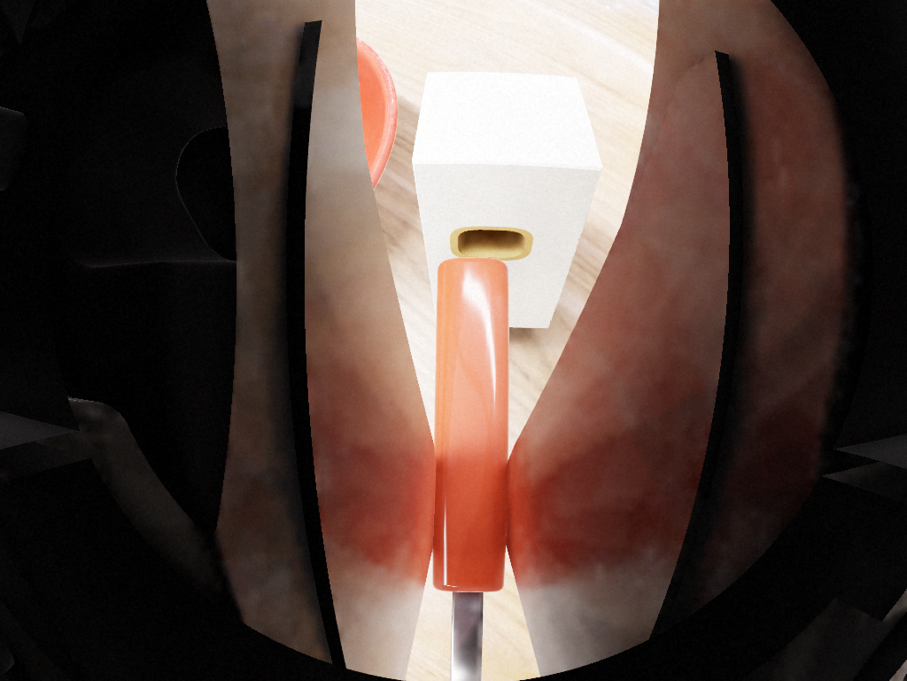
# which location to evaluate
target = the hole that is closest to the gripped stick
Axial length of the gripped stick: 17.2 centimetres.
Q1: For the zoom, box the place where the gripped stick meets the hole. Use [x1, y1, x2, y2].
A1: [240, 100, 660, 520]
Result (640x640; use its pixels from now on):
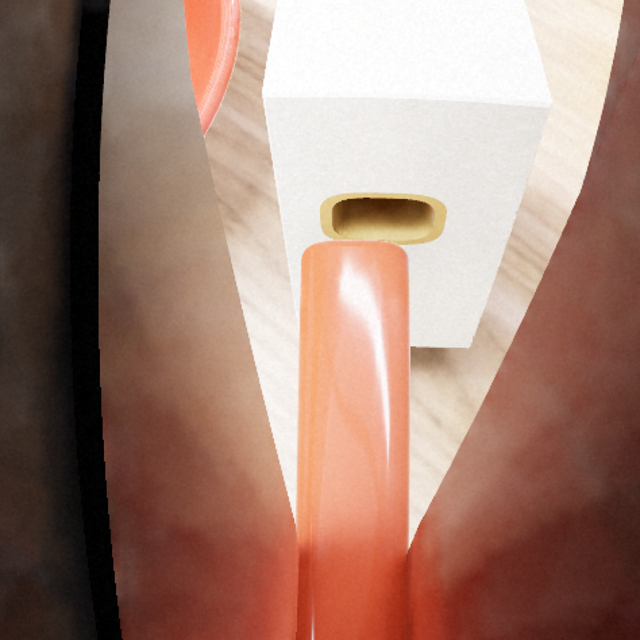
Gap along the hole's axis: 11 mm
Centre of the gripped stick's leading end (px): (355, 252)

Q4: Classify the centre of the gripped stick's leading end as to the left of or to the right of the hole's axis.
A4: Left

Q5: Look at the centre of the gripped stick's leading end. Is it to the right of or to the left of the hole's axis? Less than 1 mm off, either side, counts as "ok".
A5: Left
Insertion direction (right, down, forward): [0.04, -0.91, 0.41]

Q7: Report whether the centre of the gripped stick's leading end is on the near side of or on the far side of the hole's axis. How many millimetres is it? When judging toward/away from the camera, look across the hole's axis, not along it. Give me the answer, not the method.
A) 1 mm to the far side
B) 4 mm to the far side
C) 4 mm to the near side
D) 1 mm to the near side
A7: C

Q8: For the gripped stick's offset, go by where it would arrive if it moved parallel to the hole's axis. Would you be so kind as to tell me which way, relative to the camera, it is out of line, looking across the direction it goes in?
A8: Toward the camera
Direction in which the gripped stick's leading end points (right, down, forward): [0.03, -0.87, 0.49]
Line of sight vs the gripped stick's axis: 51 deg
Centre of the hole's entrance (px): (382, 219)

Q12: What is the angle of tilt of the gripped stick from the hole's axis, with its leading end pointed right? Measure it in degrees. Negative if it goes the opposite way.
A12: -1
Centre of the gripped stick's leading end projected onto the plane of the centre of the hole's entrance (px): (356, 207)

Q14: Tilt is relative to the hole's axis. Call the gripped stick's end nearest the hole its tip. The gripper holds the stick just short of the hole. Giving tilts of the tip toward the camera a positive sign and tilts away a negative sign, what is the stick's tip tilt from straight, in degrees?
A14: -5°
